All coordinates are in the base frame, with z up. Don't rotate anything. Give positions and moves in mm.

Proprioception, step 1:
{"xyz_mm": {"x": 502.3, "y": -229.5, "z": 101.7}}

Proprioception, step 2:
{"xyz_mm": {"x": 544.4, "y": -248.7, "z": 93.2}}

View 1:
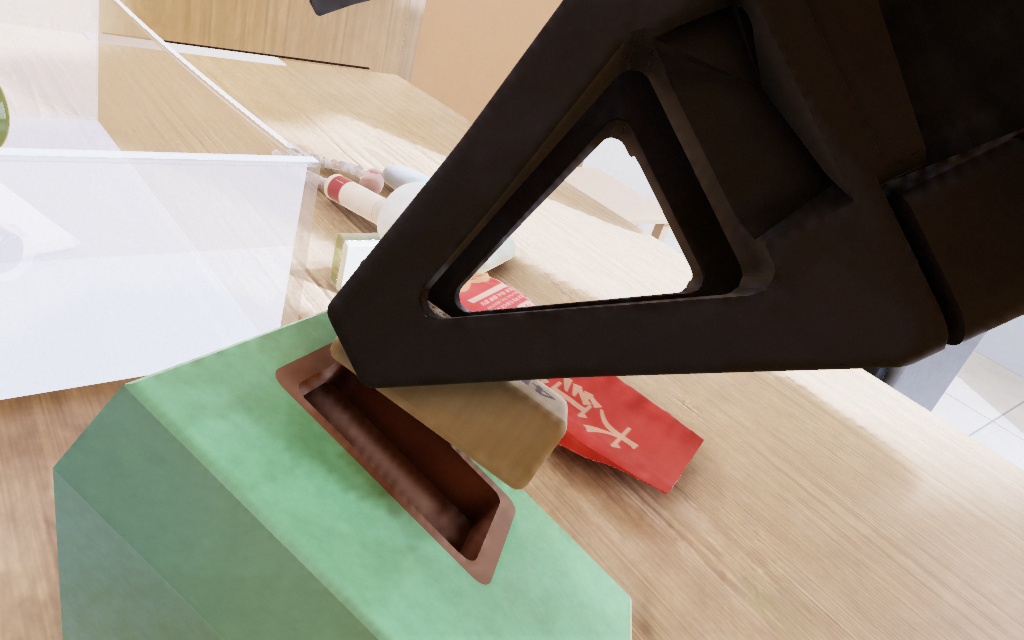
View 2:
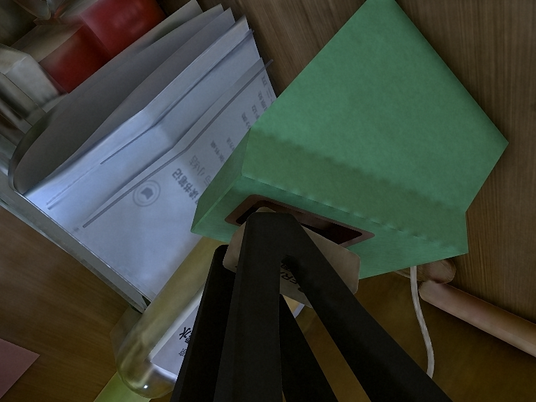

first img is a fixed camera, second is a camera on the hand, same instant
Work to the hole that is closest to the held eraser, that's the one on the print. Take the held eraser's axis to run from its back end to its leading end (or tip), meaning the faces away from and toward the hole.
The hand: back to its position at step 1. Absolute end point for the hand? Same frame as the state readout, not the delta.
{"x": 502.3, "y": -229.5, "z": 101.7}
